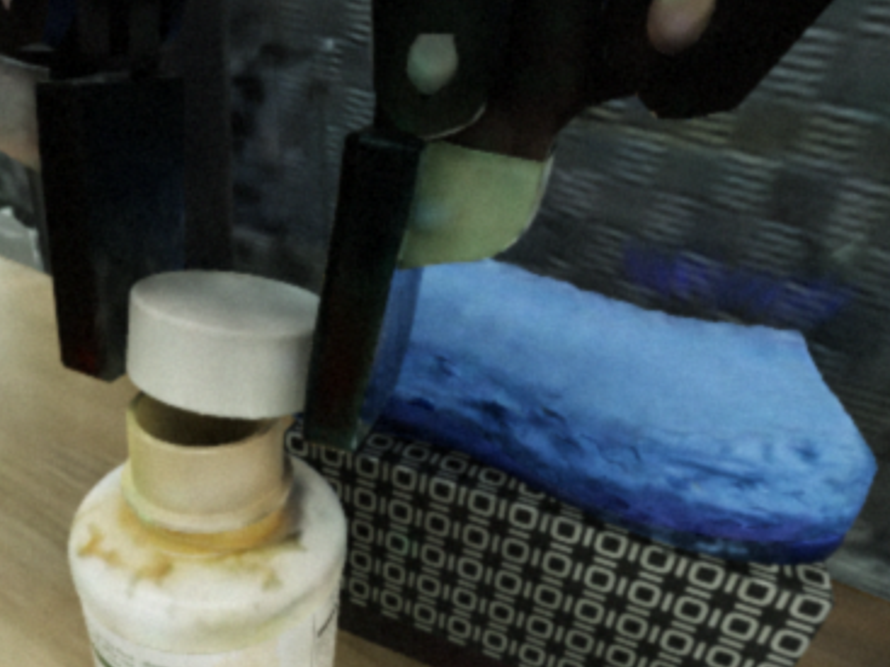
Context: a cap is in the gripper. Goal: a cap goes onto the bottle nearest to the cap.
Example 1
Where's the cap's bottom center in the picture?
[230, 375]
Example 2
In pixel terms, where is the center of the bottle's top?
[205, 407]
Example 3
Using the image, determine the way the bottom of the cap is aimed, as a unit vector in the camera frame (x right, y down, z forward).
[-0.16, 0.89, 0.44]
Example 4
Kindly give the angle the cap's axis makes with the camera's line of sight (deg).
67
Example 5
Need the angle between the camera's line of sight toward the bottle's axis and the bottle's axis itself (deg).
59
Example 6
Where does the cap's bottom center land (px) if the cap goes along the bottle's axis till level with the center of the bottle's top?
[231, 402]
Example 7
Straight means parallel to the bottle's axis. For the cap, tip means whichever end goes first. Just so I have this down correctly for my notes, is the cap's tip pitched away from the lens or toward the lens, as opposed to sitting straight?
Toward
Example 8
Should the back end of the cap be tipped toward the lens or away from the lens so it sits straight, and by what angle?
Toward the lens, 6°
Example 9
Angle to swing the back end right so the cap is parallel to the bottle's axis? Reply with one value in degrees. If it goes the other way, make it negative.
-7
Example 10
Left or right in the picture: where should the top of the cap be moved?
Left
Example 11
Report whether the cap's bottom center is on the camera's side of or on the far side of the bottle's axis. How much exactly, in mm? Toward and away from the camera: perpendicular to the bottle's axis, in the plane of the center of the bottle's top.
1.2 mm to the far side
